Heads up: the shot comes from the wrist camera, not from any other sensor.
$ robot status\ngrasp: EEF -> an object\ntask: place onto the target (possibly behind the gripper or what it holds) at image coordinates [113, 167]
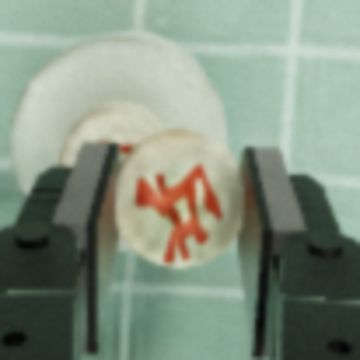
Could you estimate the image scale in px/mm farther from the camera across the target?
4.2

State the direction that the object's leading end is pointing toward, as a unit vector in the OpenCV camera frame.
[-0.03, -0.16, 0.99]

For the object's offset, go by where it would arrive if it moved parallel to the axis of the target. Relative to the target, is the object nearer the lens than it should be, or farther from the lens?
Nearer

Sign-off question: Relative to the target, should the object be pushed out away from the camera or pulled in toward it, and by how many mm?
Out away from the camera, 7 mm

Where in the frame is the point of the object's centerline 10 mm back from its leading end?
(179, 204)

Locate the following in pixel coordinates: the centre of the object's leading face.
(179, 190)

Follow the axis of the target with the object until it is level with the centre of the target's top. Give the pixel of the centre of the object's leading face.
(183, 154)

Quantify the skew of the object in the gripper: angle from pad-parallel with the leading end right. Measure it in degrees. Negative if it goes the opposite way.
0

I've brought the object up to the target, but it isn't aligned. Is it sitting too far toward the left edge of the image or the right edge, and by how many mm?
The right edge, 15 mm

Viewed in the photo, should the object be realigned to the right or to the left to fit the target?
Left

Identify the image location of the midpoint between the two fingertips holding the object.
(179, 207)

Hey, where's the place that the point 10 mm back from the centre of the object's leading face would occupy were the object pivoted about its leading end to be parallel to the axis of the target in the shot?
(178, 206)
